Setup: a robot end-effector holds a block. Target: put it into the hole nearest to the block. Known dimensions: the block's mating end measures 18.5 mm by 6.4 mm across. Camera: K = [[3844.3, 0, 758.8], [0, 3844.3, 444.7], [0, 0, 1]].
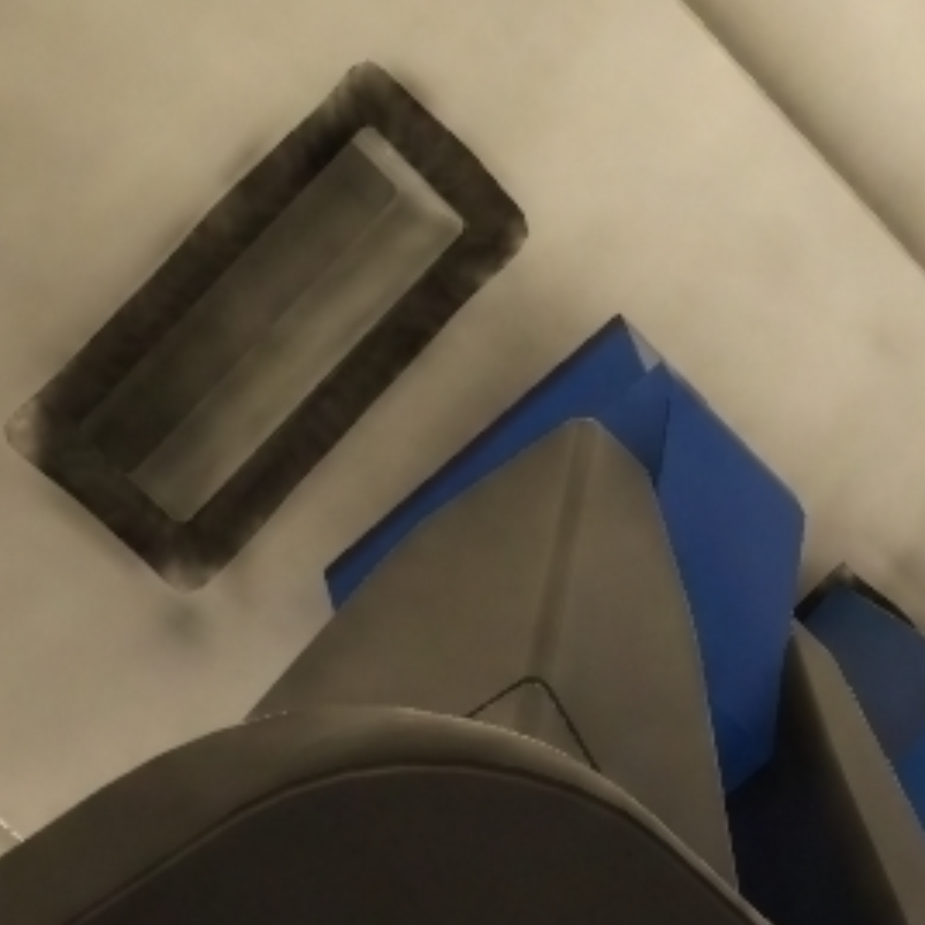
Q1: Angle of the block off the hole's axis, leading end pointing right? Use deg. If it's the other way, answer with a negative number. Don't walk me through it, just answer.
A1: 11
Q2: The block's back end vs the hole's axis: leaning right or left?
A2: Left
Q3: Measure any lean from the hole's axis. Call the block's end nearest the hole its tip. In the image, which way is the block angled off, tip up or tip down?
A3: Tip up
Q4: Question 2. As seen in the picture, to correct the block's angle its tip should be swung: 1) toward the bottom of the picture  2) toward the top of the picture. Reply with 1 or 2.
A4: 1
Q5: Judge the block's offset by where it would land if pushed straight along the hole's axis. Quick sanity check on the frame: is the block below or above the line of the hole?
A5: Below
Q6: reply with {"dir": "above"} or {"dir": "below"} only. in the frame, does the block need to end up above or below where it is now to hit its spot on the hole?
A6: {"dir": "above"}
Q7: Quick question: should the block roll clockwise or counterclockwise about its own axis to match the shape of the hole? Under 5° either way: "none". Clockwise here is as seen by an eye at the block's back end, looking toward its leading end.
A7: none
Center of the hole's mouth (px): [277, 326]
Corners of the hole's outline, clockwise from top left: [368, 118], [475, 229], [187, 533], [73, 427]
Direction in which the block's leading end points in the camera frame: [-0.21, -0.43, 0.88]
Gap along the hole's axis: 4 mm
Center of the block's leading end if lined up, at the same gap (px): [304, 344]
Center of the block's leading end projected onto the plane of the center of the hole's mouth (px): [484, 465]
